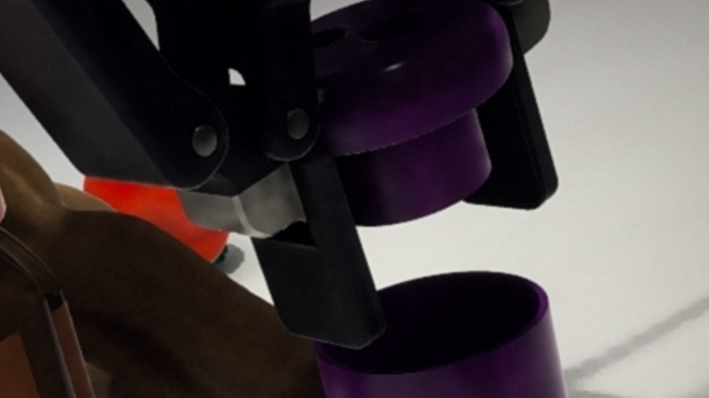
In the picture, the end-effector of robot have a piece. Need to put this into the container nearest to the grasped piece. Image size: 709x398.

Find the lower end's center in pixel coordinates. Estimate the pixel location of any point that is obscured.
(409, 186)
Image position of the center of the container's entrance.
(428, 320)
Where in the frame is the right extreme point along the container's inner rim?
(539, 296)
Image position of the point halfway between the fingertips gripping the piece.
(428, 272)
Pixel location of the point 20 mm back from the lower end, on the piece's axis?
(378, 84)
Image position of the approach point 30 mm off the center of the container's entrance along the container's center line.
(394, 166)
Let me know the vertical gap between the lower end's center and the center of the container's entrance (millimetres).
25
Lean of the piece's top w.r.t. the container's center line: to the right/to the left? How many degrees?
3.9° left
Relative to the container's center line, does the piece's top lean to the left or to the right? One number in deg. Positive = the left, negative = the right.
+3.9
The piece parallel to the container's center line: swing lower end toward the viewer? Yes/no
yes
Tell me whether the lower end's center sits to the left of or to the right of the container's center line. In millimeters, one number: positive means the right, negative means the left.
+2
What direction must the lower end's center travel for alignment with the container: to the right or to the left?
left
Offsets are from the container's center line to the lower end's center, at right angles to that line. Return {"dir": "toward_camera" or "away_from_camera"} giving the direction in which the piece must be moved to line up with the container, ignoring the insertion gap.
{"dir": "toward_camera"}
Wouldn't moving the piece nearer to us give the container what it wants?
Yes
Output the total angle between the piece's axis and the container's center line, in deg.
5.8
